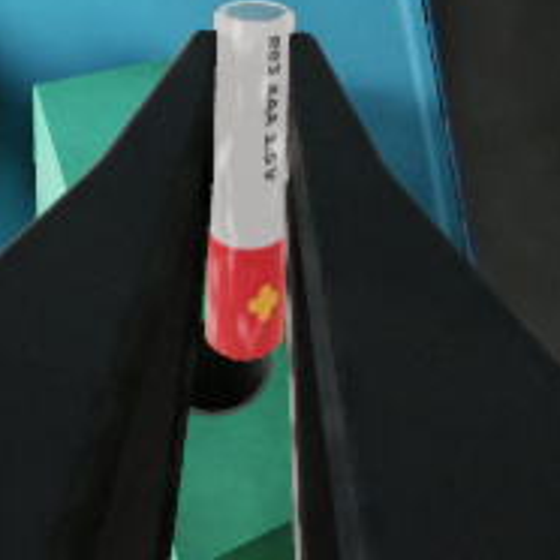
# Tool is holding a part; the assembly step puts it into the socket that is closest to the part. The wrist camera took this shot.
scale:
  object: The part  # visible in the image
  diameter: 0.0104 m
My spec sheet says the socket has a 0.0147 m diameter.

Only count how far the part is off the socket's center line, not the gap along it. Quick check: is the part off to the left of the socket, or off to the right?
It's off to the right.
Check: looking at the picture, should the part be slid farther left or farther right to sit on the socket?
Farther left
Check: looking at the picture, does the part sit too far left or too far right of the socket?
Too far right
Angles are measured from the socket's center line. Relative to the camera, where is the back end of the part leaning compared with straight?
Away from the camera
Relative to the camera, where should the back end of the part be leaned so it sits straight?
Toward the camera
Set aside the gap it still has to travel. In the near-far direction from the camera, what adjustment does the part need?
Move it farther from the camera.
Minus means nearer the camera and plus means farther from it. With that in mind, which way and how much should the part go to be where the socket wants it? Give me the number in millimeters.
+9.6 mm
